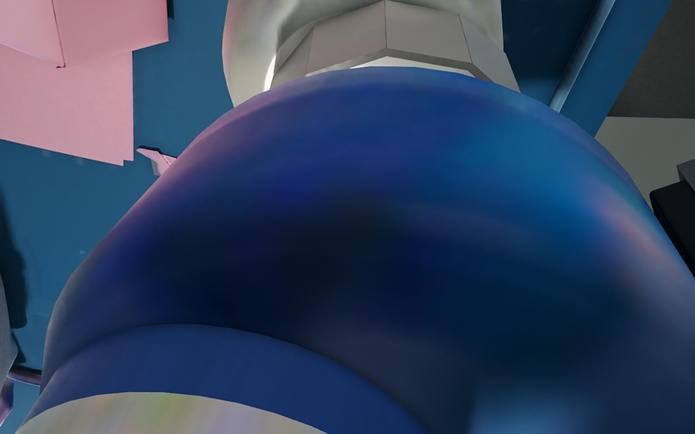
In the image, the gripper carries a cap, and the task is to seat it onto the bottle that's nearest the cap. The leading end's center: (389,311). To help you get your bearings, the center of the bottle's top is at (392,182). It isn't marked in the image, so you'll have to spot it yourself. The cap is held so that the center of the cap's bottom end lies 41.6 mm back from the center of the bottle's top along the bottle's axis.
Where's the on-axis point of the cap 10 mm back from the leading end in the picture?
(382,377)

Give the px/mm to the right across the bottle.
5.3

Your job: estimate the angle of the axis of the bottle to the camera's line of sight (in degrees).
39°

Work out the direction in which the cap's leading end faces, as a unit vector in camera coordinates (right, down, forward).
[0.14, -0.55, 0.82]

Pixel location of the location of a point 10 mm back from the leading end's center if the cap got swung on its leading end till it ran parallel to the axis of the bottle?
(391,386)

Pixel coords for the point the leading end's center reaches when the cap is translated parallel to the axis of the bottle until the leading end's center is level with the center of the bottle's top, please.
(385,122)

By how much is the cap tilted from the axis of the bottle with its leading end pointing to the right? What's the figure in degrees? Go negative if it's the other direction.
5

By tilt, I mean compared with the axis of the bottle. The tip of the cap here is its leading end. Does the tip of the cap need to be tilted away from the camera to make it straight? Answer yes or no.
no

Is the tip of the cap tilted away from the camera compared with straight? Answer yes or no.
yes

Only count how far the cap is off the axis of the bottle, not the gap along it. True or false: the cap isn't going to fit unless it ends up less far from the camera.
False
